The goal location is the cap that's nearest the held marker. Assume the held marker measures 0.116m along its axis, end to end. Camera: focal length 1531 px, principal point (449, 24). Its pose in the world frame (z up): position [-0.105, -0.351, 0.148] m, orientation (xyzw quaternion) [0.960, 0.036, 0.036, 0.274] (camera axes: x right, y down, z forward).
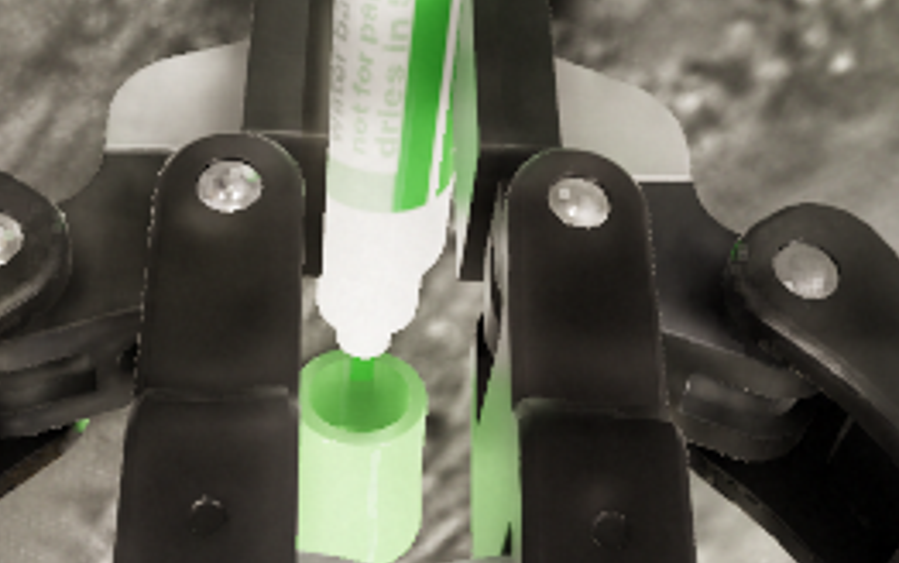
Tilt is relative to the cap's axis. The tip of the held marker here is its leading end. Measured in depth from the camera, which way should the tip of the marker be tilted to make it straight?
Toward the camera
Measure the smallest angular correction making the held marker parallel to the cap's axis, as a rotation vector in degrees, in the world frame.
[-5, 0, 0]
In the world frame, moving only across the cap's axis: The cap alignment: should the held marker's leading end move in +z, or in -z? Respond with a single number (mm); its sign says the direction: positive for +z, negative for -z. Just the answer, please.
+2.5
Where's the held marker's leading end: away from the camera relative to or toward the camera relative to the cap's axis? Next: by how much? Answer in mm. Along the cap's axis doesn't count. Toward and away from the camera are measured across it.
away, 2.5 mm
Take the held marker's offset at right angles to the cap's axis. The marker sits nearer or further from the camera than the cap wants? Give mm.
Further, 2.5 mm.
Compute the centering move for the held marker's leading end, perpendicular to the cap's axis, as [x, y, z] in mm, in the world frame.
[-0.1, 0.0, 2.5]
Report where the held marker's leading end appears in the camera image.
(361, 371)
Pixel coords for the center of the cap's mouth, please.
(359, 394)
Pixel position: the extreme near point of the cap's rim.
(356, 432)
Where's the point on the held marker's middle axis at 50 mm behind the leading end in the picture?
(390, 58)
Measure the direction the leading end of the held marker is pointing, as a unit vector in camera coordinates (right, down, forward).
[-0.10, 0.80, 0.59]
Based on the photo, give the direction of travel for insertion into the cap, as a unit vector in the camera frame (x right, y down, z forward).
[-0.09, 0.85, 0.52]
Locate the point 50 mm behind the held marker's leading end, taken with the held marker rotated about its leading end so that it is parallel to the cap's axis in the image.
(387, 35)
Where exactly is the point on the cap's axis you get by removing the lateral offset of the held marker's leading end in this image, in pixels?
(360, 385)
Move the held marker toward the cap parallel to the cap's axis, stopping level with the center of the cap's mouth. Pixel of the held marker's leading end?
(360, 379)
